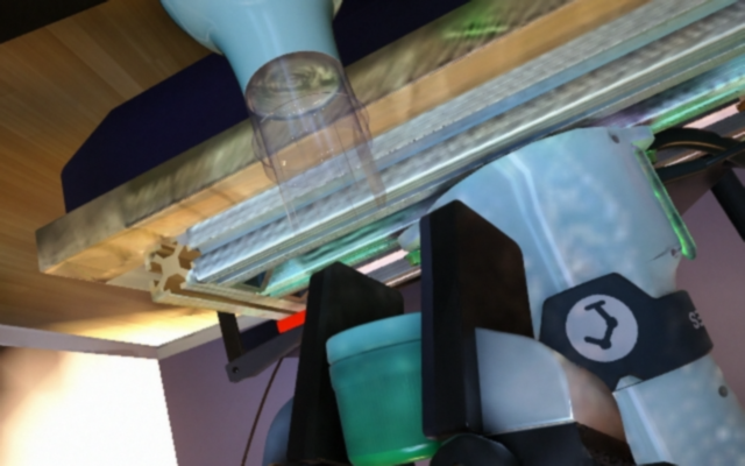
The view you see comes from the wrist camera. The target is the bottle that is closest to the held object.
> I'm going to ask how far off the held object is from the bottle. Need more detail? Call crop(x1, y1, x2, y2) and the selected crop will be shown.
crop(140, 56, 550, 466)
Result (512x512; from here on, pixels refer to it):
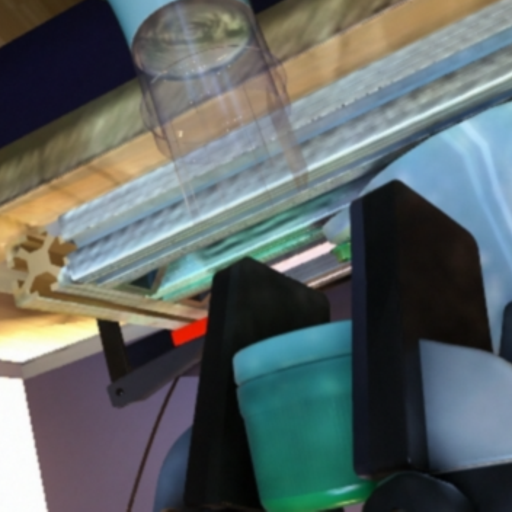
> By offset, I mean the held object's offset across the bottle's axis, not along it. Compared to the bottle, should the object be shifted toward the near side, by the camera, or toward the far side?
Toward the far side, 2 mm.
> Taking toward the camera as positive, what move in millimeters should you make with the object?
-2 mm
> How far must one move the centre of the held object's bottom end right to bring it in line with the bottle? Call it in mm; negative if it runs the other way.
-3
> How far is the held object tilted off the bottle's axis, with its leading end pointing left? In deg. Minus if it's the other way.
-7.7
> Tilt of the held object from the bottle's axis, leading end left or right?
Right
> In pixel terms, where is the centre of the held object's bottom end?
[321, 339]
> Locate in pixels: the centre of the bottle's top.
[250, 198]
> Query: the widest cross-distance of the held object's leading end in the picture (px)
182 px
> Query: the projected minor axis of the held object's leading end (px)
29 px
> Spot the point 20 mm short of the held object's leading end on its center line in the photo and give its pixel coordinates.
[354, 490]
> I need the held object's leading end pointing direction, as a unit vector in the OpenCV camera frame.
[-0.20, -0.92, 0.34]
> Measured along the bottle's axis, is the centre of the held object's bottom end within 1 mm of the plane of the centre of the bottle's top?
No
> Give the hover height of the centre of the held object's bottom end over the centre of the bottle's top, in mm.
25 mm
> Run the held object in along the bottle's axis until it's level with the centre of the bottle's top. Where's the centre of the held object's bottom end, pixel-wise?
[266, 187]
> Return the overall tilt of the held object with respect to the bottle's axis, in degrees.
7.7°
